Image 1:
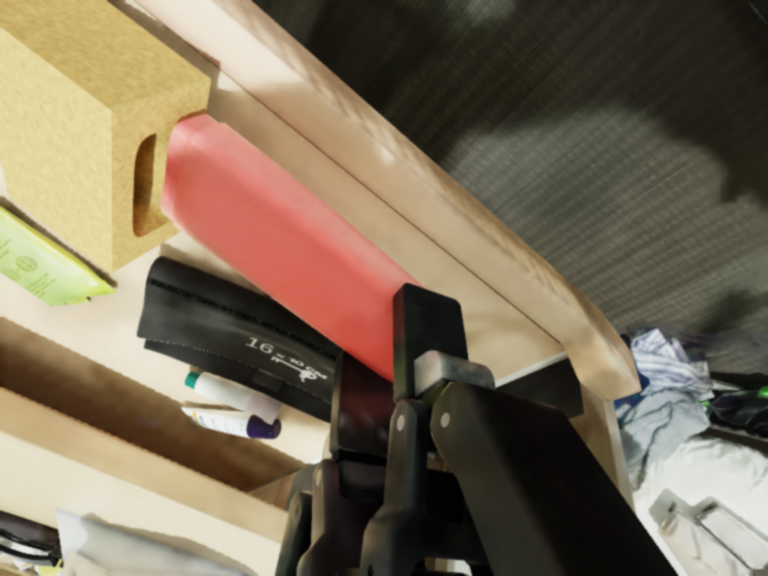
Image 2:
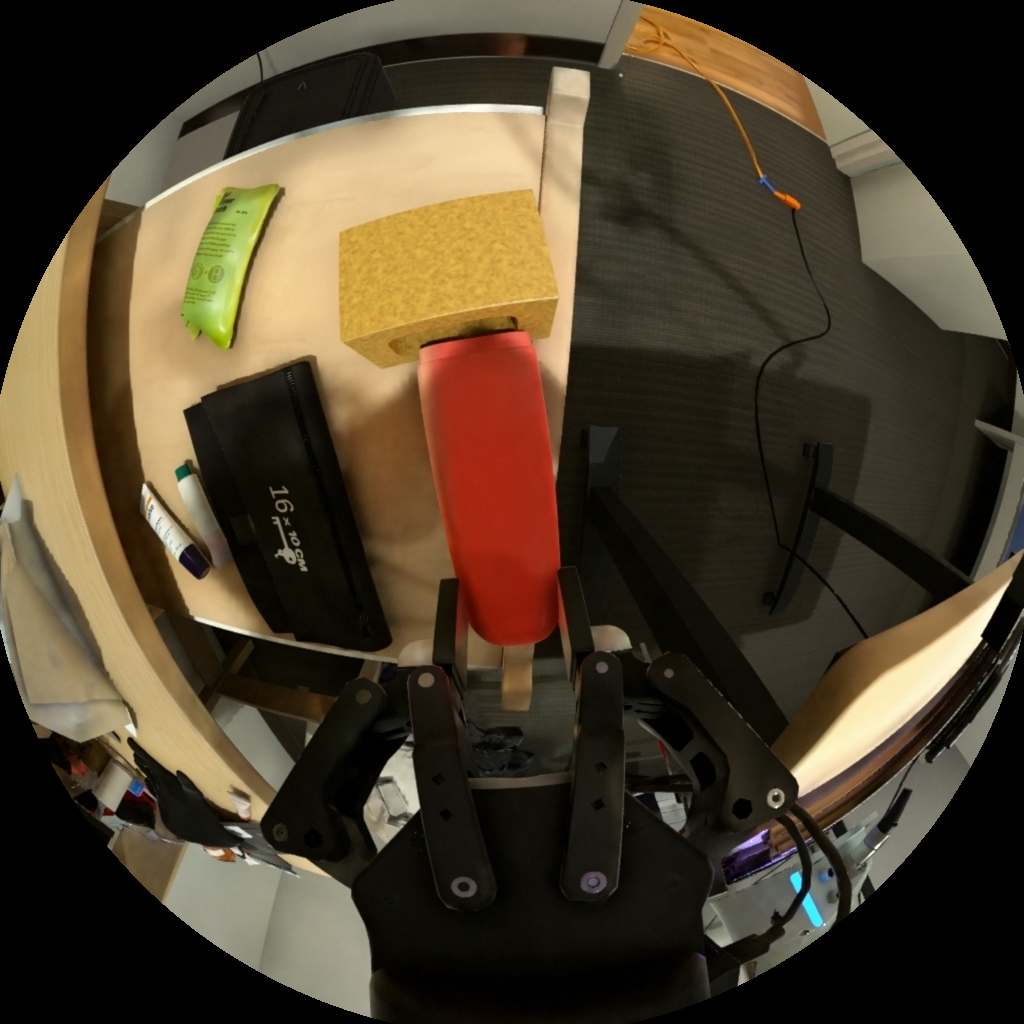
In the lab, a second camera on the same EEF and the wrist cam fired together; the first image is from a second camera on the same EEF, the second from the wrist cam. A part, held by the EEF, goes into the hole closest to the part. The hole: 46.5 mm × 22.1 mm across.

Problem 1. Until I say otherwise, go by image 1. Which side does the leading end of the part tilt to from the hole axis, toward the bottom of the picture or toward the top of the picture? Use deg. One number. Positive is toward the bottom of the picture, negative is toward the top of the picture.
-1
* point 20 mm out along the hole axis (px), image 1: [204, 219]
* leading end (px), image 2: [474, 345]
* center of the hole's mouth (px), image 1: [159, 184]
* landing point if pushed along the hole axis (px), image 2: [473, 340]
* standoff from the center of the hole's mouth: 2.1 mm
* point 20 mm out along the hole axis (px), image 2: [461, 388]
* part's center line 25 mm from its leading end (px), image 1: [239, 209]
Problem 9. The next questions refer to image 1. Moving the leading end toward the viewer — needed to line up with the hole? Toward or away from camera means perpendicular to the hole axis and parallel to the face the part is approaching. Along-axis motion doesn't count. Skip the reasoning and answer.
yes
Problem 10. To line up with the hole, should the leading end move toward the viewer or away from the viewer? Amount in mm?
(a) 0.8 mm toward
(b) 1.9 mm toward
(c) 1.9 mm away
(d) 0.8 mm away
a
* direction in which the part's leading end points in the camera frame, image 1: [-0.79, -0.61, 0.01]
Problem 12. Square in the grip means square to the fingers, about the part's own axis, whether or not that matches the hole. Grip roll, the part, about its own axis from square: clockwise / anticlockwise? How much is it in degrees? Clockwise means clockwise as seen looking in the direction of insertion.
1° anticlockwise
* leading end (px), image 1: [183, 166]
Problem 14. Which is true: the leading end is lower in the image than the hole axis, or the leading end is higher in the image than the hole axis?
higher
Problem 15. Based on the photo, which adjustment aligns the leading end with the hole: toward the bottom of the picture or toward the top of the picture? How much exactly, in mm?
10.3 mm down
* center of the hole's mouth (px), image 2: [453, 336]
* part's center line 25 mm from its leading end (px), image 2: [483, 408]
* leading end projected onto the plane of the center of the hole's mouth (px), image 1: [179, 163]
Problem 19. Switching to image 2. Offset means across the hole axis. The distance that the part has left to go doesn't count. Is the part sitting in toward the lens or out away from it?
out
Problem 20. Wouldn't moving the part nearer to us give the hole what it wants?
Yes
